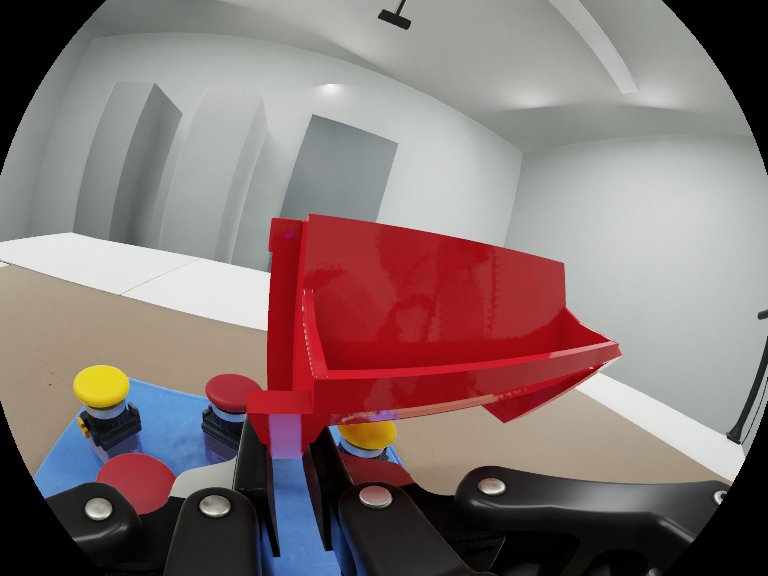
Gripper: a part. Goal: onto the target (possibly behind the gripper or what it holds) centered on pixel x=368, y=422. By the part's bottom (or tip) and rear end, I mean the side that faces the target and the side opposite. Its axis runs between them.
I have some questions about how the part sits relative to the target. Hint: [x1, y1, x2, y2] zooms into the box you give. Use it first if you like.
[240, 180, 600, 540]
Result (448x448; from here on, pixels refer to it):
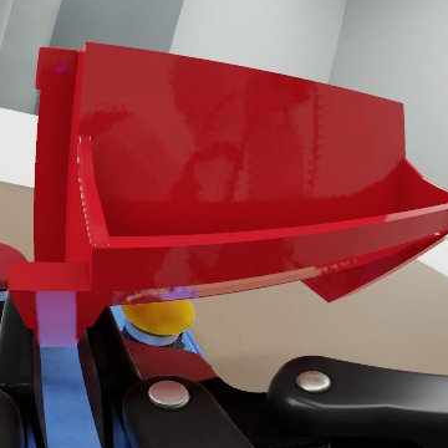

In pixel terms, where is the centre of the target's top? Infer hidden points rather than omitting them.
[160, 302]

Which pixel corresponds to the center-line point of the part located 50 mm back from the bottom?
[170, 131]

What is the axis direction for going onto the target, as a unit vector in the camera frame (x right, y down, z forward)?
[-0.26, 0.96, 0.13]

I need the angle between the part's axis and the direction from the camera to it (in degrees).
65 degrees

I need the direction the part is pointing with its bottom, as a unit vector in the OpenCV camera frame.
[-0.13, 0.98, 0.13]

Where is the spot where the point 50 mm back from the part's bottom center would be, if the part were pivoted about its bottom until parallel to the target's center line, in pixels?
[186, 134]

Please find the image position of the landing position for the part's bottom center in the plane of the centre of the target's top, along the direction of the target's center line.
[140, 297]

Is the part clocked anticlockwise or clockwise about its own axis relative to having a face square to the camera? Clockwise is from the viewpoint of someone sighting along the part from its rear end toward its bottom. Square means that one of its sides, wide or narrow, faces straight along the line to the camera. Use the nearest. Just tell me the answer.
Anticlockwise

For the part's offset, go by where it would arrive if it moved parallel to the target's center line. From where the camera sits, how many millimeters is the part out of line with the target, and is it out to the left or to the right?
10.3 mm, to the left

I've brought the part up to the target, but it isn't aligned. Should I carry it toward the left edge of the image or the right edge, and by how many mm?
The right edge, 10.3 mm
